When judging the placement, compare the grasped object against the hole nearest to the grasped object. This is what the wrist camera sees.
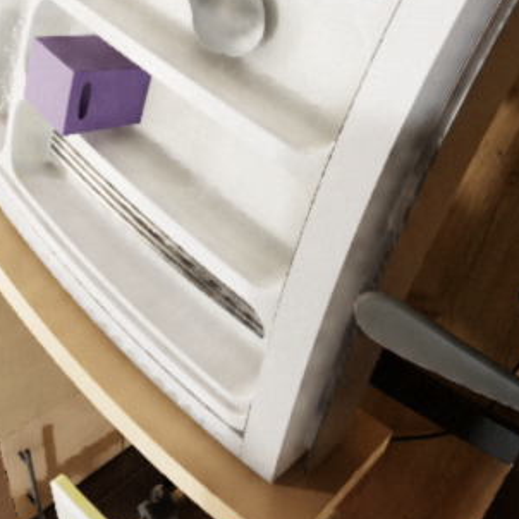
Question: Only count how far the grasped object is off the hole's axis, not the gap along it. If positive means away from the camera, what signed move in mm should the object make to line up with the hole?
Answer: +13.5 mm
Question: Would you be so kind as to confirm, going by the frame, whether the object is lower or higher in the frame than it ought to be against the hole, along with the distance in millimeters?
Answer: Higher, 2.9 mm
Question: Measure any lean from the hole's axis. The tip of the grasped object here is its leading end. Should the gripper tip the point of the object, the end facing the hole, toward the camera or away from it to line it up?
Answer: Away from it
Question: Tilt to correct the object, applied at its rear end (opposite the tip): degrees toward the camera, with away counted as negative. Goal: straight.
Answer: 8°
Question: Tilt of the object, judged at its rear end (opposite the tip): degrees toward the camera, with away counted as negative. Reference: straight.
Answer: -8°
